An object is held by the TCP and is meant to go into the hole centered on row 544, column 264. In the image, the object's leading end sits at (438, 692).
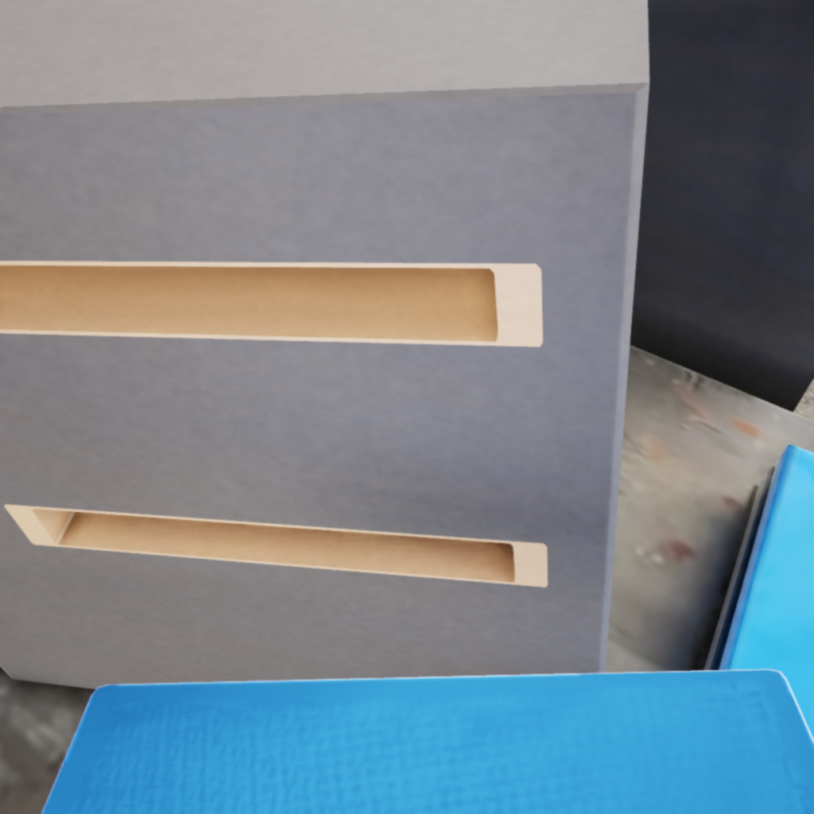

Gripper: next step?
Tilt the object's rear end 6° left and 14° away from the camera, pivoting on its leading end. Twist it 3° counterclockwise, as seen from its rear end. Shift the object 24.2 mm left and 23.4 mm away from the camera. Then push it straight in.
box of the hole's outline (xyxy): [30, 508, 515, 582]
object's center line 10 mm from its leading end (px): (438, 783)
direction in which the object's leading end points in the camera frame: [0.03, -0.56, 0.83]
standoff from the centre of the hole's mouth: 25.8 mm
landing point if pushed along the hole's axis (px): (470, 492)
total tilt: 15°
